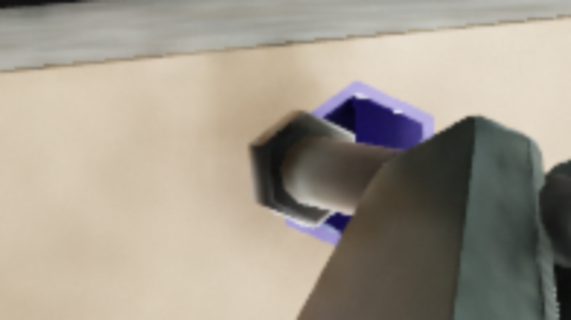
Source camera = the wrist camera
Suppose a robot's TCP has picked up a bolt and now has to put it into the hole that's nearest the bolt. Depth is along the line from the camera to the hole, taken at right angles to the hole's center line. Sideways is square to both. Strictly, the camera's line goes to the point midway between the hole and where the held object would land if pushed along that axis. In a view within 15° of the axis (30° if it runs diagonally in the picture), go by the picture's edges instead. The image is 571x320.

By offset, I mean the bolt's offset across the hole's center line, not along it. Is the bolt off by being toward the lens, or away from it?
Toward the lens, 6.6 mm.
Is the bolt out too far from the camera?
No
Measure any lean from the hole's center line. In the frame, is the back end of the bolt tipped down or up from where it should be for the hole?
up
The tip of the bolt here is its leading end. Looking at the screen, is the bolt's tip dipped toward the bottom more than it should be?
Yes
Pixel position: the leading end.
(294, 166)
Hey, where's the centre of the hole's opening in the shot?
(359, 169)
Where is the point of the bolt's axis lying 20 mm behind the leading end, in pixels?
(391, 185)
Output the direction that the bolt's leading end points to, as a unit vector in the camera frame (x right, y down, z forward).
[-0.39, -0.04, 0.92]
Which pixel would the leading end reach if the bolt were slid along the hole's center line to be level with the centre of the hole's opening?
(281, 159)
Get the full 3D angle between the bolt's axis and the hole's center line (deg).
6
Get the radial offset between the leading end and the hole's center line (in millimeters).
7.0
